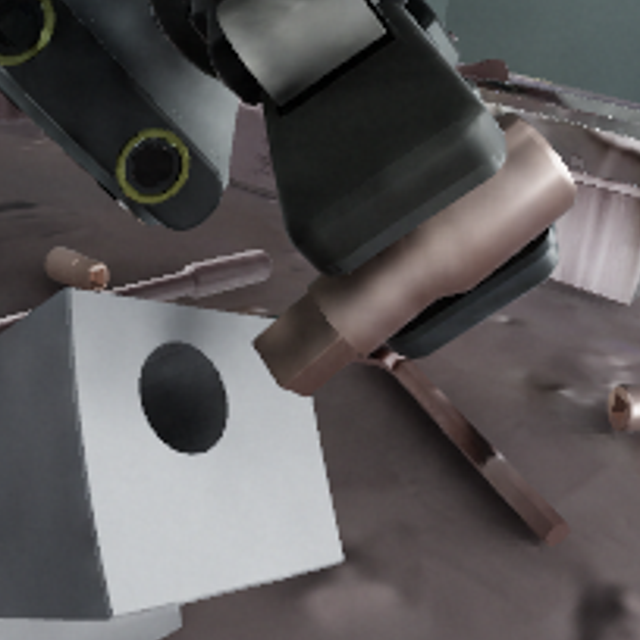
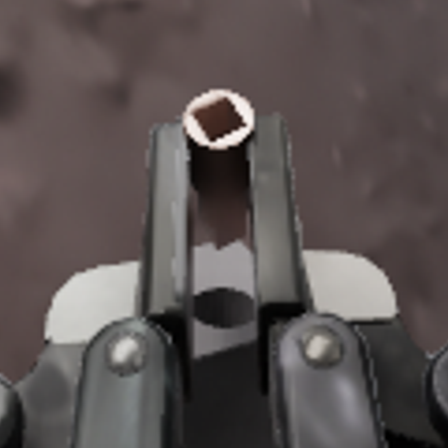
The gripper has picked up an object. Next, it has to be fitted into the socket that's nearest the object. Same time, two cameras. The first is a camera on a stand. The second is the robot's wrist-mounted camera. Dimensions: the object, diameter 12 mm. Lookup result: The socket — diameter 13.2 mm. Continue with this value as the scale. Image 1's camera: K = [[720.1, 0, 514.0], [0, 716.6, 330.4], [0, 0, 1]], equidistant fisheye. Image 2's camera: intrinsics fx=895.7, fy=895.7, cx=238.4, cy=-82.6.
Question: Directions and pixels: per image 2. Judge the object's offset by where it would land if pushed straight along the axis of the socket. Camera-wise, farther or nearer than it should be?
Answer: Farther
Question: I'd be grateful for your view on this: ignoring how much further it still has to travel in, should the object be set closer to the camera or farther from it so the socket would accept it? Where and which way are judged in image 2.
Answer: closer
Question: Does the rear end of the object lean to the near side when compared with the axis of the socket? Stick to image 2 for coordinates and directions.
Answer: yes
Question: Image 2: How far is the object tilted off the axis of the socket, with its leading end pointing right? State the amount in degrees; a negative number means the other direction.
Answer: 3
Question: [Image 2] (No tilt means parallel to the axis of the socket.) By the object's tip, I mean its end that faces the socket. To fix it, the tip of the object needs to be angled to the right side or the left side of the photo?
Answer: It needs to be angled to the left side.
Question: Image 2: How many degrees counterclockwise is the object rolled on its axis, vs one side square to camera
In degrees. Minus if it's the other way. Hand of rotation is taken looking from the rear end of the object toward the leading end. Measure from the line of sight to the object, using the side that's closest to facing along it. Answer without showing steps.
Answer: 25
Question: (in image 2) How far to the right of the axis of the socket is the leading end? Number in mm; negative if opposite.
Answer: -0.5
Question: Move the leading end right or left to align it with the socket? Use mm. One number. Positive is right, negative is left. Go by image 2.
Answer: 0.5
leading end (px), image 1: (278, 371)
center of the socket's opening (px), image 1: (185, 397)
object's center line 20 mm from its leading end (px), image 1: (431, 243)
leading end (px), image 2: (224, 230)
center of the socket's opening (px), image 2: (223, 307)
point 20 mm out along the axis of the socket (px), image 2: (227, 206)
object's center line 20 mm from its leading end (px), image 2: (221, 168)
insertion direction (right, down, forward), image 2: [-0.04, 0.99, 0.15]
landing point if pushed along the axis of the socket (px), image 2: (221, 305)
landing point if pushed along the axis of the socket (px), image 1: (187, 404)
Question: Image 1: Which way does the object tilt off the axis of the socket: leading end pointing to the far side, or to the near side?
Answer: near side
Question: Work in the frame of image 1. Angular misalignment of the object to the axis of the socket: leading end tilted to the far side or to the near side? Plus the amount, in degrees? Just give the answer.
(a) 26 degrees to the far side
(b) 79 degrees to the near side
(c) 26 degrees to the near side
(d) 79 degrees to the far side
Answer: c
